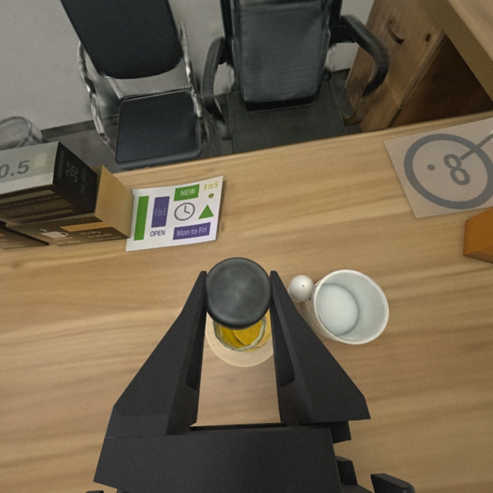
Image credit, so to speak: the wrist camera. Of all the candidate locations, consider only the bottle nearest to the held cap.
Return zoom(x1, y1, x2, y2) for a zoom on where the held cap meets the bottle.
zoom(160, 240, 330, 410)
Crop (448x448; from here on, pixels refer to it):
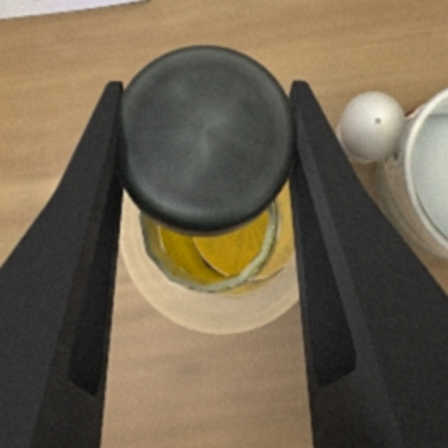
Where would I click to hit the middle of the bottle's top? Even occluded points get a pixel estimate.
(205, 216)
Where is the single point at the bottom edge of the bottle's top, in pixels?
(205, 291)
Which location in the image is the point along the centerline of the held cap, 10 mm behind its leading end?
(204, 136)
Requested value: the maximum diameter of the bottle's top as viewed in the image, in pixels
144
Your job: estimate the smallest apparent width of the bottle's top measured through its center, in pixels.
134
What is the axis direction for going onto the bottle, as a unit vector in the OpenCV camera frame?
[0.08, 0.32, 0.94]
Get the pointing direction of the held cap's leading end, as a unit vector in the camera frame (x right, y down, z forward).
[-0.05, 0.41, 0.91]
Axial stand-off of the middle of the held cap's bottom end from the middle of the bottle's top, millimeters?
Hard to tell from nearly end-on: roughly 4 to 21 mm. A side view would settle it.
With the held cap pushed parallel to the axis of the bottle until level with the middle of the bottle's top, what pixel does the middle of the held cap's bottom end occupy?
(211, 153)
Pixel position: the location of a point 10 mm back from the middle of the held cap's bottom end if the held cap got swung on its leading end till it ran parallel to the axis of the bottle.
(198, 141)
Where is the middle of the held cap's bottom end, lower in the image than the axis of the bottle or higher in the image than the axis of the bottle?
higher
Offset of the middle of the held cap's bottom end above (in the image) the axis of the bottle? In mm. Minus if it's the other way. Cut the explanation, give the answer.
16.3
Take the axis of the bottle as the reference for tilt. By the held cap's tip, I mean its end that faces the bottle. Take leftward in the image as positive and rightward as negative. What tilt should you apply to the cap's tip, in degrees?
-7°
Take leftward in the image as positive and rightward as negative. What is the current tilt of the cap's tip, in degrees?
7°
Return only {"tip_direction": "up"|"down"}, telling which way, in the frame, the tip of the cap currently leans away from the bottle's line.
{"tip_direction": "down"}
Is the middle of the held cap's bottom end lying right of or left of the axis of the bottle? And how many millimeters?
1.4 mm right
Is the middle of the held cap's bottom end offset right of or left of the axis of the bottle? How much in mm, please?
1.4 mm right
